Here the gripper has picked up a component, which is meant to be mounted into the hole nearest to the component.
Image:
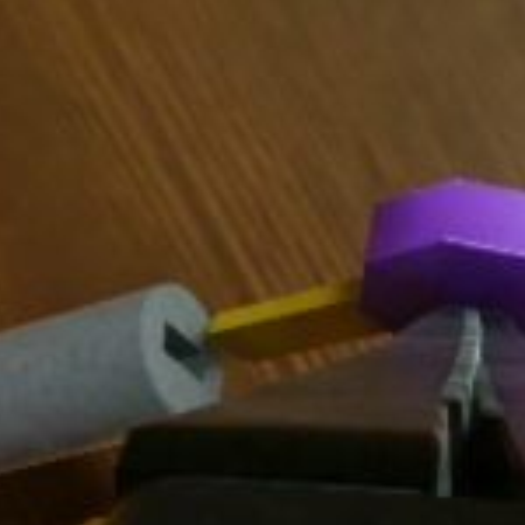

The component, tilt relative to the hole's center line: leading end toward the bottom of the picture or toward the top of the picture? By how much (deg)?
1° up
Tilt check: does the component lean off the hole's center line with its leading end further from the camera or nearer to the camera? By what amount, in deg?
14° further
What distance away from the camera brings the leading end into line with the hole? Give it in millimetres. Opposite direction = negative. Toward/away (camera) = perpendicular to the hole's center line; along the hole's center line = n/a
-5.5
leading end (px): (219,342)
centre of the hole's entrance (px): (184,352)
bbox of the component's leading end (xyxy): [198, 323, 239, 362]
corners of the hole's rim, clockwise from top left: (164,319), (206,354), (203,384), (161,349)
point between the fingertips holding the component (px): (467,364)
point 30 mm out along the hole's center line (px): (405,292)
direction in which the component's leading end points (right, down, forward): [-0.72, 0.26, 0.65]
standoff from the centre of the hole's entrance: 1.9 mm
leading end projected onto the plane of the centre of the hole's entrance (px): (206,346)
